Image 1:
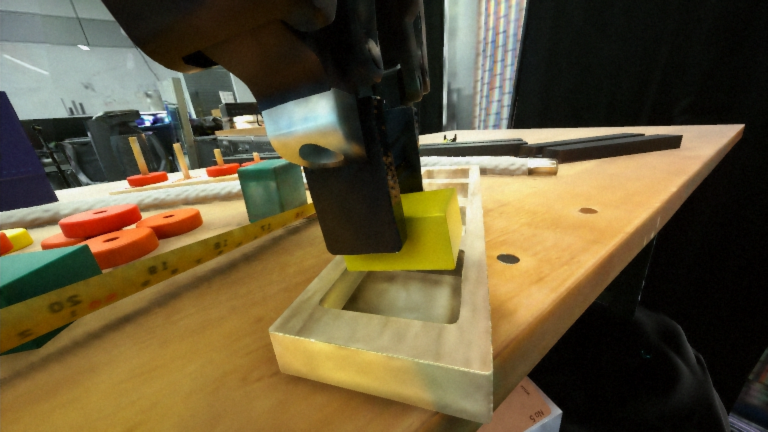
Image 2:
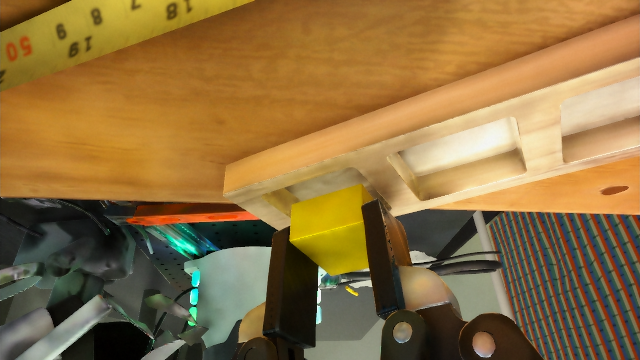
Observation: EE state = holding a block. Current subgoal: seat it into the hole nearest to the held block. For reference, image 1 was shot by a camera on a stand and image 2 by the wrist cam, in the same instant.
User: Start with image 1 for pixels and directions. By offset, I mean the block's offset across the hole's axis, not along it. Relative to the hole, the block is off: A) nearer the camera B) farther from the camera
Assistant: B
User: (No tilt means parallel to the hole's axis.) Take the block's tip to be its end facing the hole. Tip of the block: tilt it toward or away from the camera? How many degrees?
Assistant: Away, 4°
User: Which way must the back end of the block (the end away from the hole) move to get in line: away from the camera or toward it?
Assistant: Toward it
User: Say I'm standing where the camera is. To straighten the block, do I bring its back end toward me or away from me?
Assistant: Toward
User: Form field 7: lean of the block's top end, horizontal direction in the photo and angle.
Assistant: Left, 7°
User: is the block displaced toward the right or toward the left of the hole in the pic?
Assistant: toward the right
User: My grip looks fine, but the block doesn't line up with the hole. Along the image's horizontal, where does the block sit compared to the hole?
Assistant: To the right of it.
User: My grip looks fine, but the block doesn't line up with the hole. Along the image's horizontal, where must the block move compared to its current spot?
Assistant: To the left of it.
